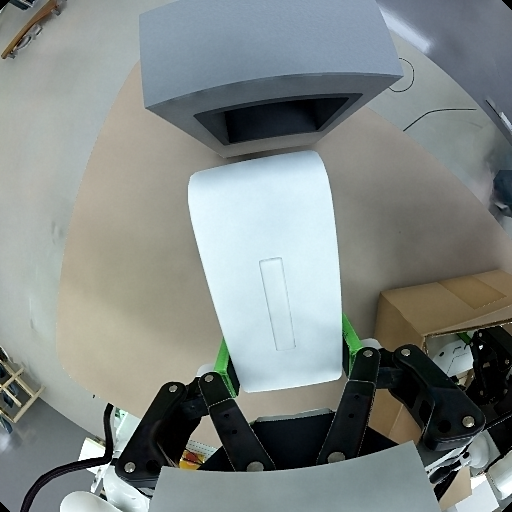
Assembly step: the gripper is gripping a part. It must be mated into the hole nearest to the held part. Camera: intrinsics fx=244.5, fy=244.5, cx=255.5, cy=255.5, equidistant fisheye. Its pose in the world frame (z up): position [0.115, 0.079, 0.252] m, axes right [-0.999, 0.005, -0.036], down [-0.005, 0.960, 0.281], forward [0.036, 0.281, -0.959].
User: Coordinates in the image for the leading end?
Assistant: (254, 161)
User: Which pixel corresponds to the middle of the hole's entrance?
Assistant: (276, 122)
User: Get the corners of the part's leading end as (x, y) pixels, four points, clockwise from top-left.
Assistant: (188, 172), (316, 147), (302, 156), (209, 174)
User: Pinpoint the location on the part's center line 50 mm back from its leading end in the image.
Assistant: (270, 249)
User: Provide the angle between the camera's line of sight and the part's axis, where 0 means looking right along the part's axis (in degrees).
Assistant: 85.2°
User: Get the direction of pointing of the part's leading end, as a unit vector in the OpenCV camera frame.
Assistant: [-0.19, -0.94, -0.29]
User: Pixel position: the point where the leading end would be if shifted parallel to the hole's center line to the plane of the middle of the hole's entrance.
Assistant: (247, 123)
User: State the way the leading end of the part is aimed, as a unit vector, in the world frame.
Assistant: [0.18, -0.98, 0.02]
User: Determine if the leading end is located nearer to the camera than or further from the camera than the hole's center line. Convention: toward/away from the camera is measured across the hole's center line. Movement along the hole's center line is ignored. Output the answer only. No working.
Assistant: Nearer
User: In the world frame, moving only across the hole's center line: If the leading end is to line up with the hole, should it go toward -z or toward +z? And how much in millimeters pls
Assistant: Unclear from this view: somewhere between 17.0 mm -z and 7.0 mm -z. I'd look again from closer, or from another side.
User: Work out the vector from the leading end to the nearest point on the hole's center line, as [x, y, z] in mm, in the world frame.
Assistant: [-16.1, -2.7, -9.5]
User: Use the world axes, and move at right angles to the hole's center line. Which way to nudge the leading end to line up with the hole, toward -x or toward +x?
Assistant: -x
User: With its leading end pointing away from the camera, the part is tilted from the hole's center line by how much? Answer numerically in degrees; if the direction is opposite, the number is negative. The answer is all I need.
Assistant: -1.4
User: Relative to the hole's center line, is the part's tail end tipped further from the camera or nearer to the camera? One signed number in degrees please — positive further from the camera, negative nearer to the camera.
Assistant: 1.4
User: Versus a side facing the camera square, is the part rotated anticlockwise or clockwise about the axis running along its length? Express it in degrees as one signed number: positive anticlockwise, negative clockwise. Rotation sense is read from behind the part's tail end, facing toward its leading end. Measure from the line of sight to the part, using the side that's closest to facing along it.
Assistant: 1.6
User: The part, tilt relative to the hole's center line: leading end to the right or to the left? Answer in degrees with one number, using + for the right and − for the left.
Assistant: -1.1
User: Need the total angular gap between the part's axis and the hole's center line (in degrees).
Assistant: 1.7°
